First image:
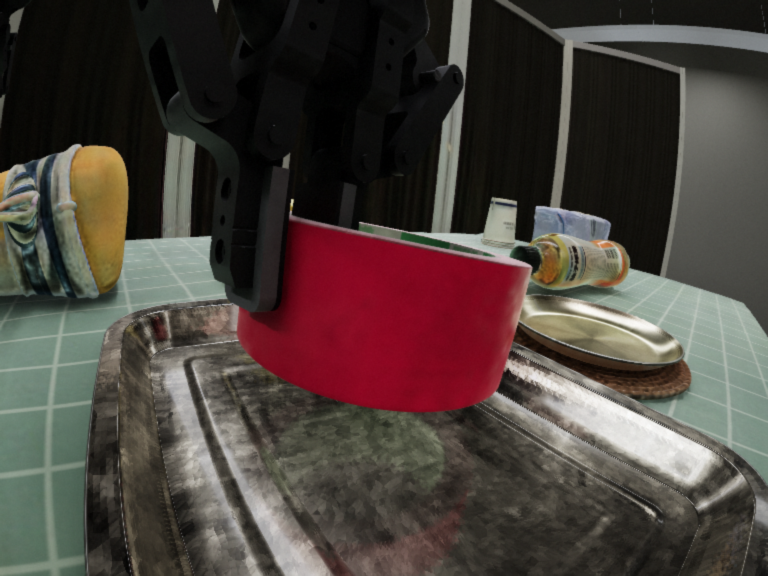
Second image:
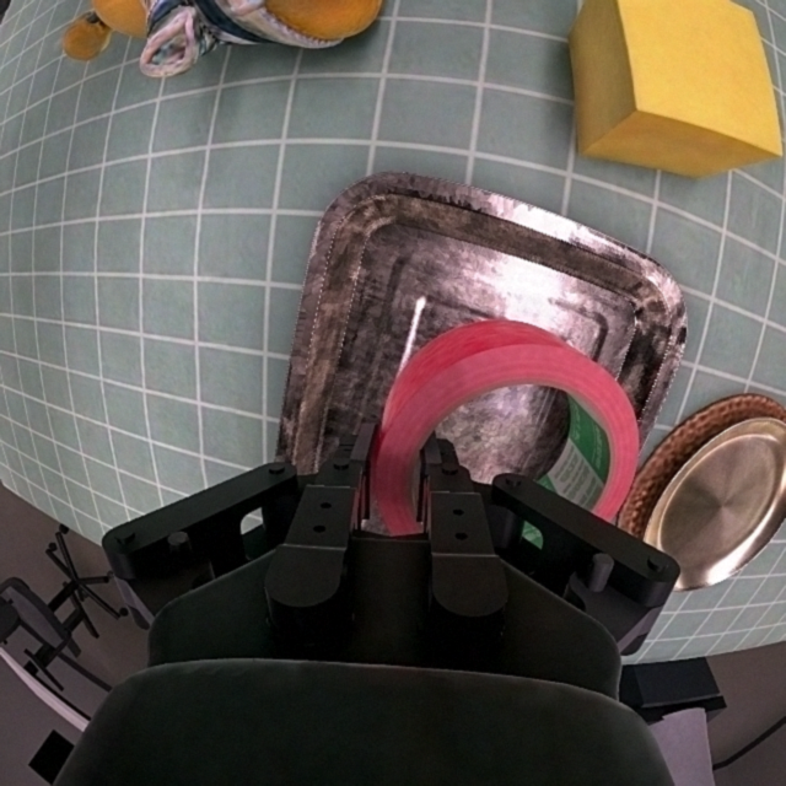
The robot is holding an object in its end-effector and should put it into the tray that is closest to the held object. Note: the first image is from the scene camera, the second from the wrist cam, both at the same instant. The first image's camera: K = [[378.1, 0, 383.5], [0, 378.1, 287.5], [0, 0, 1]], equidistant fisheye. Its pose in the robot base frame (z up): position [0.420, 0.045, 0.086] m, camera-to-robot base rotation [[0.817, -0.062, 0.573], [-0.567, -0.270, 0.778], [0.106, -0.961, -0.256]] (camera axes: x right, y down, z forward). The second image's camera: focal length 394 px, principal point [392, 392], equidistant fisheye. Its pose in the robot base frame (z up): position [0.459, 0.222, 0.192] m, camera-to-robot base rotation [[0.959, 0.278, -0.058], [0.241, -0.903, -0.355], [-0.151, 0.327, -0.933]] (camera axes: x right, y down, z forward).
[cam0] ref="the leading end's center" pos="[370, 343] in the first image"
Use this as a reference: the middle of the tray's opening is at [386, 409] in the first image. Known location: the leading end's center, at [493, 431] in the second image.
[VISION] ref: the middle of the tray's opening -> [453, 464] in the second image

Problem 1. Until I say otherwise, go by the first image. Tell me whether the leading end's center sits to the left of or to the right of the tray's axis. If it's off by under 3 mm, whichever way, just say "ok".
Left

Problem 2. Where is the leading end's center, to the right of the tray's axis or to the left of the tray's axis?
Left

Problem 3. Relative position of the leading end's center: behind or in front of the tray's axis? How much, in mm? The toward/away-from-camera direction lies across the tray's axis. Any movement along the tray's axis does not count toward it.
28.5 mm behind

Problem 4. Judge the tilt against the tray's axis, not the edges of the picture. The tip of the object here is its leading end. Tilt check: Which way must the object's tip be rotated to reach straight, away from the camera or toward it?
The tip must be rotated 4° away from the camera.

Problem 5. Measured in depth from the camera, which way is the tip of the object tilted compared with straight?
Toward the camera
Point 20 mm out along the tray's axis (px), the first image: [393, 355]
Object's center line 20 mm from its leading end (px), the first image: [380, 293]
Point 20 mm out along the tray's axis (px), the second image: [453, 485]
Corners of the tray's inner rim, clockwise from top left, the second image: [346, 184], [683, 294], [510, 630], [278, 568]
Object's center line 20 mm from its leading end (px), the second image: [503, 453]
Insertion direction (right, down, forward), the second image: [0.15, -0.33, 0.93]
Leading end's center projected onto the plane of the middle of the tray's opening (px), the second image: [491, 422]
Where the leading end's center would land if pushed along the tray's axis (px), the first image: [367, 368]
